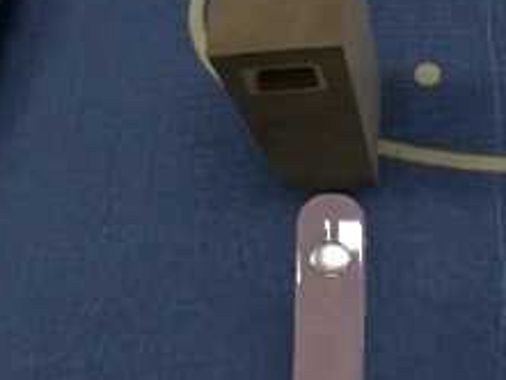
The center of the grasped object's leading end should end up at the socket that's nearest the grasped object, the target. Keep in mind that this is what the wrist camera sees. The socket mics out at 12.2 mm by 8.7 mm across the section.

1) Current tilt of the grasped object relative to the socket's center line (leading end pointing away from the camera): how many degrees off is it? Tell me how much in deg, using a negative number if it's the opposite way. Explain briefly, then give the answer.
Leading end at (332, 197)
20 mm back along its center line: (330, 311)
If it were straight, that would be at (329, 309)
The difference has a component of 3.1 px farther from the camera
At about 1.24 px/mm, that's 3.1 / 1.24 = 2.5 mm
Its back end leans asin(2.5 / 20) = 7° that way, so its leading end points closer to the camera
Answer: -7
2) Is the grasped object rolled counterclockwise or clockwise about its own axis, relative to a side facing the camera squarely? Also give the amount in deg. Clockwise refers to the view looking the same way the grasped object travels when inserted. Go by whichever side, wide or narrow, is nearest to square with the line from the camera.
3° counterclockwise
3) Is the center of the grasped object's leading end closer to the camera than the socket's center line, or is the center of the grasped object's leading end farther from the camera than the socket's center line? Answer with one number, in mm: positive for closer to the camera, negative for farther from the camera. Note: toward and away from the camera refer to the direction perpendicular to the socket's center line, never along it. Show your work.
Leading end at (332, 197), socket at (283, 79)
Gap along the axis ≈ 25.3 mm
Pushed straight in, it lands at (337, 72)
Its miss has a component of 8.5 px closer to the camera
Scale that way ≈ 2.59 px/mm
Offset = 8.5 / 2.59 = 3.3 mm
Answer: +3.3
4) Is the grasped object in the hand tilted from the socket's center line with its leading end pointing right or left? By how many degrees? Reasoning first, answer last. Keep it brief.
Leading end at (332, 197)
20 mm back along its center line: (330, 311)
If it were straight, that would be at (329, 309)
The difference has a component of 1.3 px right
At about 5.98 px/mm, that's 1.3 / 5.98 = 0.2 mm
Its back end leans asin(0.2 / 20) = 1° that way, so its leading end points left
Answer: 1° left
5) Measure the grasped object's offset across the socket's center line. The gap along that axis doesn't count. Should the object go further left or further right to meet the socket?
left
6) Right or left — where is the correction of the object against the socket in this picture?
Left
